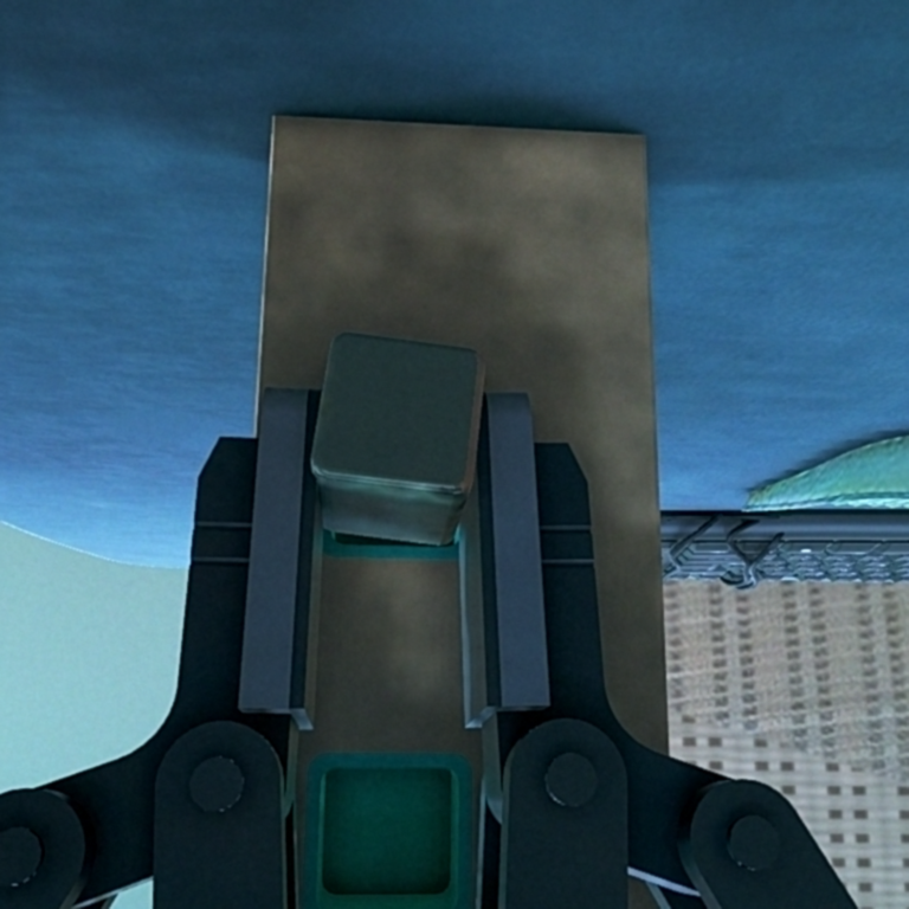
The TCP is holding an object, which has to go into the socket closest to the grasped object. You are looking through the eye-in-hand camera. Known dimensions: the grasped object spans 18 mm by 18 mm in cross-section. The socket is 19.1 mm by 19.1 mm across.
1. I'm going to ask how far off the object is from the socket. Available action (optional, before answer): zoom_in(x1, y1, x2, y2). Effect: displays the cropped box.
zoom_in(270, 330, 580, 640)
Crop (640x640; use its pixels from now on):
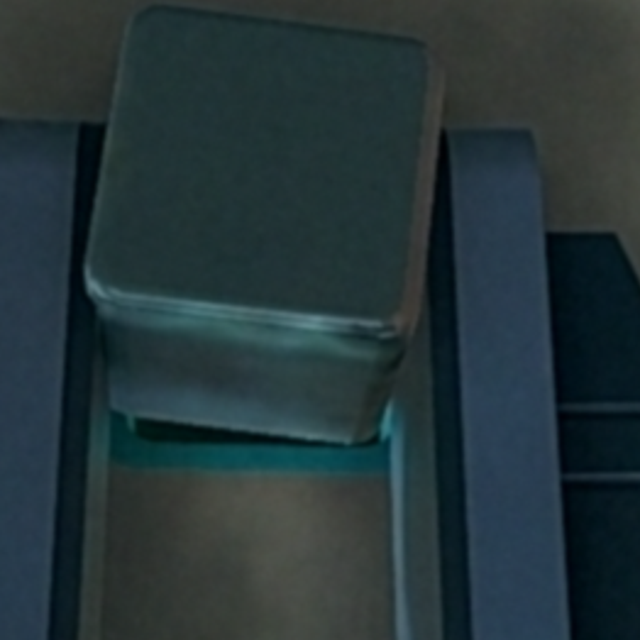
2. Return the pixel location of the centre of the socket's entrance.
(263, 313)
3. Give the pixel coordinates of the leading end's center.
(256, 300)
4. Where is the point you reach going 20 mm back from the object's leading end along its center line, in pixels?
(268, 182)
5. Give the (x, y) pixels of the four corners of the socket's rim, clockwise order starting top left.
(134, 181), (396, 188), (394, 448), (124, 442)
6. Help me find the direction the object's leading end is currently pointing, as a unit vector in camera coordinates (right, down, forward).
[-0.09, 0.35, 0.93]
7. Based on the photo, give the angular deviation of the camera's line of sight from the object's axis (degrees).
19 degrees
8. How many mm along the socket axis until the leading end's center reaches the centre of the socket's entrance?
Unclear from nearly end-on: roughly 2 to 17 mm. A look from the side would settle it.
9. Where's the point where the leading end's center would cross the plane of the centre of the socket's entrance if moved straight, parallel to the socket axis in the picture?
(253, 342)
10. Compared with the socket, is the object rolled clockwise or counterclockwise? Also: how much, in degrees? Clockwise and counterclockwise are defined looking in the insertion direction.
clockwise, 6 degrees
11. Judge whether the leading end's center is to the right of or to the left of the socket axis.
left
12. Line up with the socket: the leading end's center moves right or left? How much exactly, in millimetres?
right, 0.7 mm
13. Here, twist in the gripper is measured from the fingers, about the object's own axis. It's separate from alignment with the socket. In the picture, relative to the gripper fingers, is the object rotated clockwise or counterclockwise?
It's rotated clockwise.
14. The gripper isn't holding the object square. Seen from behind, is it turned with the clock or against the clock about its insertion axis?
It's turned with the clock.
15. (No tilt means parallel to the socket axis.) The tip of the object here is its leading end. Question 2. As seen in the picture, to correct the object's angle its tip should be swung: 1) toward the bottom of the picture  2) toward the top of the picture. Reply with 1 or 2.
2
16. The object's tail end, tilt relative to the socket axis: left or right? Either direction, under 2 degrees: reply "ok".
ok
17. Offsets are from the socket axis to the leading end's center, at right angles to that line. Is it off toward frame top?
No
